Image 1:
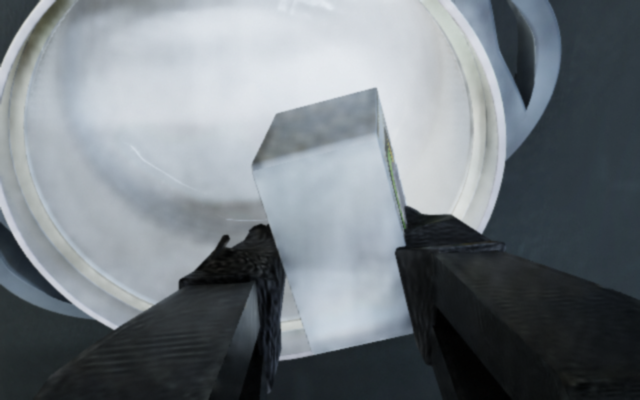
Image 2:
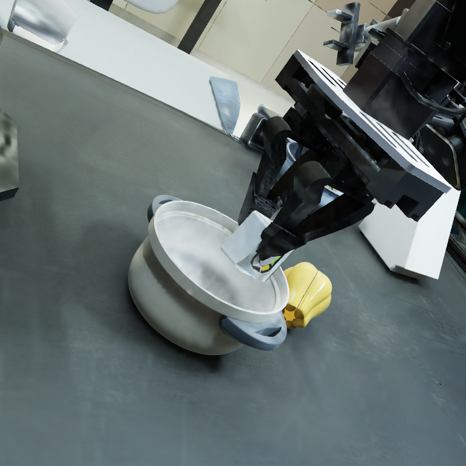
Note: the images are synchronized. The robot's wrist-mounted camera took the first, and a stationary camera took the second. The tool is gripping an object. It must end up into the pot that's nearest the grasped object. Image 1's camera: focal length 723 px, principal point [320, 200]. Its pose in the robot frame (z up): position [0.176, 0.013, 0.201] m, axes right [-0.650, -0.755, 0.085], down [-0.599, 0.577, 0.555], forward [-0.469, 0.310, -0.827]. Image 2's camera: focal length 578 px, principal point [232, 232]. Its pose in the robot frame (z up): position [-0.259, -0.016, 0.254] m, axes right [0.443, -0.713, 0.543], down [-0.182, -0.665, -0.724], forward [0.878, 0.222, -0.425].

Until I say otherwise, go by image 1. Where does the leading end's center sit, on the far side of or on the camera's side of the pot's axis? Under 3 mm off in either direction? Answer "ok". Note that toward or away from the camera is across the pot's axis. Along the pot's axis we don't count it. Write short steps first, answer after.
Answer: Image 1: leading end at [349, 181], pot at [256, 181]
Image 2: leading end at [242, 266], pot at [224, 253]
Let g be the gap along the axis, d the offset away from image 1's camera, and s the offset to the right in image 1
s ≈ 21.0 mm
In image 1 it looks 0.5 mm out along the axis: 0.53 g + 0.84 d - 0.1 s = 0.5
In image 2 it looks 0.7 mm out along the axis: 0.89 g - 0.3 d - 0.35 s = 0.7
Solving: g = 8.3 mm, d = -2.2 mm
Answer: ok
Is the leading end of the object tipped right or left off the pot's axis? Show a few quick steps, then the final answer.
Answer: Leading end at [349, 181]
30 mm back along its center line: [344, 237]
If it were straight, that would be at [369, 267]
The difference has a component of 21.6 px left
At about 5.41 px/mm, that's 21.6 / 5.41 = 4.0 mm
Its tail end leans asin(4.0 / 30) = 8° that way, so its leading end points right
Answer: right
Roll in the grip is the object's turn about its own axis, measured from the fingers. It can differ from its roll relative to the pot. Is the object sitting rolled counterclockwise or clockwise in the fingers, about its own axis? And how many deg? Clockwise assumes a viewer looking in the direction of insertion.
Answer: counterclockwise, 12°
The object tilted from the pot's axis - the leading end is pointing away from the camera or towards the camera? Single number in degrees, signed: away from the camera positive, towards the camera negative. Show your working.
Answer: If it were straight, the object would be seen about 33° from end-on
It's seen about 20° from end-on
Its tail end leans 33 - 20 = 13° towards the camera, so its leading end points away from the camera
Answer: 13
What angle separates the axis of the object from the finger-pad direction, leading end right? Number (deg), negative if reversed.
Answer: 7
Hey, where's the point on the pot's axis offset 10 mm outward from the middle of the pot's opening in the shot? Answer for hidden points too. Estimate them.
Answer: [256, 205]
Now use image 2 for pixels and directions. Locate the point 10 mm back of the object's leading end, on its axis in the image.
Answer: [251, 255]
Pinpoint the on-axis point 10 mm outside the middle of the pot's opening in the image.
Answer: [231, 244]
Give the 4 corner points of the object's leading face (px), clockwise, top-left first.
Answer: [219, 248], [248, 263], [264, 282], [235, 269]
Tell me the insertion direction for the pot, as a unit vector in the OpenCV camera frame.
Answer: [-0.54, 0.72, 0.42]
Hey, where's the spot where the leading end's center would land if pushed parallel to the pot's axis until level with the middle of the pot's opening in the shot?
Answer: [236, 274]
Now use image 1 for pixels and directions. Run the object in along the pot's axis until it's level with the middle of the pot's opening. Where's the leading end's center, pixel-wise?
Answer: [345, 162]
